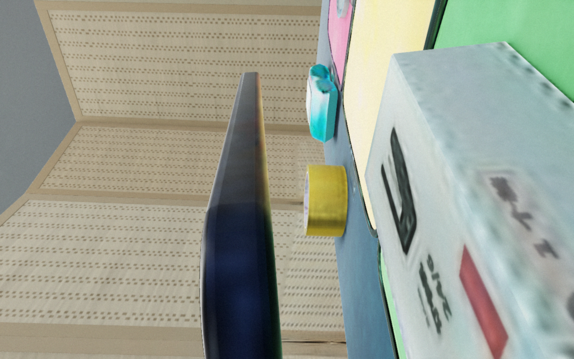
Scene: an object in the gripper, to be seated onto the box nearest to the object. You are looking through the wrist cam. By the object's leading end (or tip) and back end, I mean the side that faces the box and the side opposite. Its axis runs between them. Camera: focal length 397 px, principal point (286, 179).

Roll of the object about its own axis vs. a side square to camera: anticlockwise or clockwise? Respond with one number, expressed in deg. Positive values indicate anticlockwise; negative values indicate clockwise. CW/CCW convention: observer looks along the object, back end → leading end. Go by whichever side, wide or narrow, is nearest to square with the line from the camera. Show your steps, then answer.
Across its leading end, its midline runs from (262, 100) to (279, 320)
Square to the camera, that would run from (262, 104) to (281, 350)
So it's rolled about 28° clockwise
Final answer: -28
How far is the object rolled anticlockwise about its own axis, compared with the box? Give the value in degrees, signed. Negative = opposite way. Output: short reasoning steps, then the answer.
Across its leading end, its midline runs from (262, 100) to (279, 320)
Matched to the box, that would run from (263, 116) to (277, 295)
So it's rolled about 17° anticlockwise
Final answer: 17
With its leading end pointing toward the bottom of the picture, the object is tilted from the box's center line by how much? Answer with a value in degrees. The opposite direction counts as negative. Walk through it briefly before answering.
Leading end at (271, 223)
10 mm back along its center line: (242, 225)
If it were straight, that would be at (242, 222)
The difference has a component of 3.5 px toward the bottom of the picture
At about 2.97 px/mm, that's 3.5 / 2.97 = 1.2 mm
Its back end leans asin(1.2 / 10) = 7° that way, so its leading end points toward the top of the picture
Final answer: -7
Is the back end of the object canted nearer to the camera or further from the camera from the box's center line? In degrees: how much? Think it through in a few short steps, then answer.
If it were straight, the object would be seen about 91° from end-on
It's seen about 90° from end-on
Its back end leans 91 - 90 = 1° nearer to the camera, so its leading end points further from the camera
Final answer: Nearer, 1 degree
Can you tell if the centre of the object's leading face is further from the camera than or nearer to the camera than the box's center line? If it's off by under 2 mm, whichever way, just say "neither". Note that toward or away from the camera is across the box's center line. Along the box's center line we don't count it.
Further
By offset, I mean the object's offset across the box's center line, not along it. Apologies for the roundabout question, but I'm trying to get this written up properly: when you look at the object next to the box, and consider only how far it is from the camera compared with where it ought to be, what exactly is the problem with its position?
It's too far from the camera
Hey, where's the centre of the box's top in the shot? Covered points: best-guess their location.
(407, 222)
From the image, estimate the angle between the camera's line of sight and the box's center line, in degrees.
72 degrees
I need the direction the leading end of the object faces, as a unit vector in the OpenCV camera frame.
[1.00, -0.08, 0.05]
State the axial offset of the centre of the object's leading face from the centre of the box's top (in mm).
44.4 mm
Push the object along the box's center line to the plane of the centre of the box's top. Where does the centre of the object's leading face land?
(401, 227)
